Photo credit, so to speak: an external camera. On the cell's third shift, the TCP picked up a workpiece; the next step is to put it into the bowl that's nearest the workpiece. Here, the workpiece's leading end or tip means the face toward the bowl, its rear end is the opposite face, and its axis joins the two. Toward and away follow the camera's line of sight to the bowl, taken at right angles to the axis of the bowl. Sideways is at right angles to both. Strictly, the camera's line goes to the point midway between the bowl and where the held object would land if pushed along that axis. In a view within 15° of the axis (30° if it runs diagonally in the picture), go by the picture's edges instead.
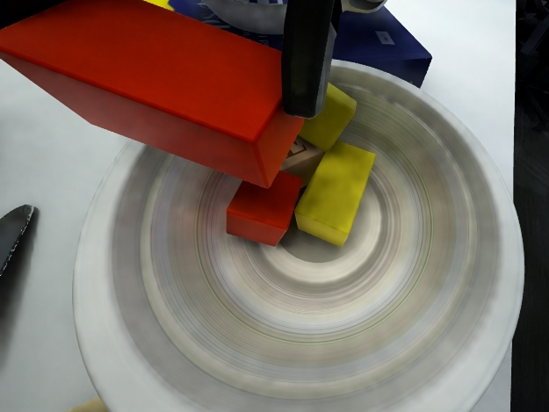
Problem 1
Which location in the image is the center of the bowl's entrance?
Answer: [322, 161]
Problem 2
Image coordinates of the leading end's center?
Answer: [208, 123]
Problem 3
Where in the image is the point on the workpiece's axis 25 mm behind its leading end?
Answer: [169, 58]
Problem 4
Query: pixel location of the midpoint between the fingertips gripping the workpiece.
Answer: [189, 102]
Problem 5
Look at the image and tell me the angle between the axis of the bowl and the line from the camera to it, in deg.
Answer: 34°
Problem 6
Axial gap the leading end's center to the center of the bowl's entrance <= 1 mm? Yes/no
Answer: no
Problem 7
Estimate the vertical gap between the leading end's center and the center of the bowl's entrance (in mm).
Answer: 14.6 mm
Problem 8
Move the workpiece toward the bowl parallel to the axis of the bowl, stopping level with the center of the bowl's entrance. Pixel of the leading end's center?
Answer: [224, 149]
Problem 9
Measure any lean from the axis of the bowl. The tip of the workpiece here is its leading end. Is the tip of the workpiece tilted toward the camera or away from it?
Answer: away
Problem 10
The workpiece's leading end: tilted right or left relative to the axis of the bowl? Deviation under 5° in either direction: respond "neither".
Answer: neither
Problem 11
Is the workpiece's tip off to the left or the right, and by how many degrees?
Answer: The left, 2°
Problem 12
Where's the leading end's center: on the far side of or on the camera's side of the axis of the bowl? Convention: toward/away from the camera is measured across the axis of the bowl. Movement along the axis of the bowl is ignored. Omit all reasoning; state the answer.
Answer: far side
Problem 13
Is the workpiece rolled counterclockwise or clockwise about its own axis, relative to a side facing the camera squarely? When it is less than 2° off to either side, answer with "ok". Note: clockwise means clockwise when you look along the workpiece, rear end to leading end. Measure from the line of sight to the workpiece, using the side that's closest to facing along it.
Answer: counterclockwise
